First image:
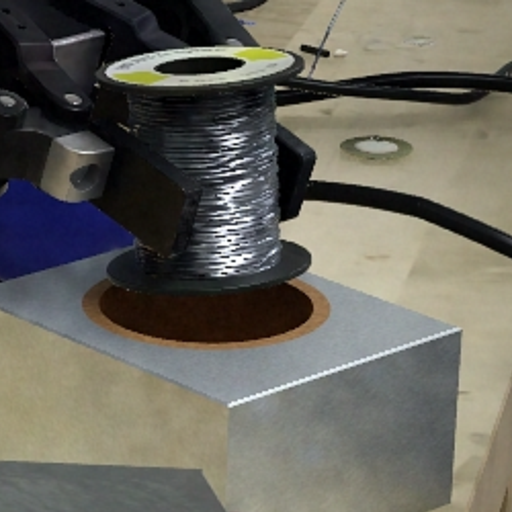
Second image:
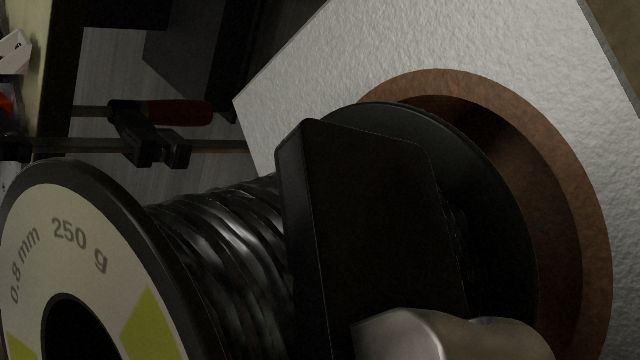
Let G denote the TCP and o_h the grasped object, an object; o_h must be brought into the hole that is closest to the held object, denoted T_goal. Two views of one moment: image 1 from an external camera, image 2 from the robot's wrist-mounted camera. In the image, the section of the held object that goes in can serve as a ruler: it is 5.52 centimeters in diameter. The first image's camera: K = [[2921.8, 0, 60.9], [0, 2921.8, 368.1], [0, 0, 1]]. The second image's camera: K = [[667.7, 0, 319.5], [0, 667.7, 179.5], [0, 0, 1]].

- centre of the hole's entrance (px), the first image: (206, 304)
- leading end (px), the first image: (209, 268)
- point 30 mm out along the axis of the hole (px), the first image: (209, 198)
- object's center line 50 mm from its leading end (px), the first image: (198, 85)
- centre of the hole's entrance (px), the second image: (430, 254)
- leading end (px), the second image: (389, 260)
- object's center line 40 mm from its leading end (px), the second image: (198, 344)
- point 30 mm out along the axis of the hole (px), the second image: (305, 287)
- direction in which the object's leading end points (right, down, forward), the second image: [0.70, -0.19, 0.69]
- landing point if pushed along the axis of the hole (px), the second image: (429, 250)
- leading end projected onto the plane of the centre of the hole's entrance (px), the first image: (208, 305)
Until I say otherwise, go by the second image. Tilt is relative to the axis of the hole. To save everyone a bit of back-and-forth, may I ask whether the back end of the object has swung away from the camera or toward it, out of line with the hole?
Toward
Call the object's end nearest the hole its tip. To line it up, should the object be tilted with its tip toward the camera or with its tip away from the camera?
Tilt it 2° with its tip toward the camera.
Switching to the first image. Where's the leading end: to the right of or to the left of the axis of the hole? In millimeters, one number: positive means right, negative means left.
0.5
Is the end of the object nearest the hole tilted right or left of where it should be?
right
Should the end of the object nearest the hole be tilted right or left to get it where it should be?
left
